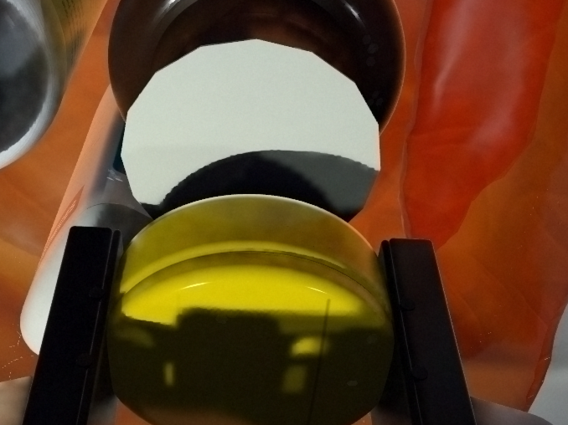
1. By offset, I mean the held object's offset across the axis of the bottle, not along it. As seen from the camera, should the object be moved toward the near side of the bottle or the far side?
near
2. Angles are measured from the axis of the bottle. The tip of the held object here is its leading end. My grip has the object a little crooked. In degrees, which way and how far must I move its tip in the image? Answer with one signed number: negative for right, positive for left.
-2°
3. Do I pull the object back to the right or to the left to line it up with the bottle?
left
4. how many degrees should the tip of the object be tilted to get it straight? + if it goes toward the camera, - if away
-5°
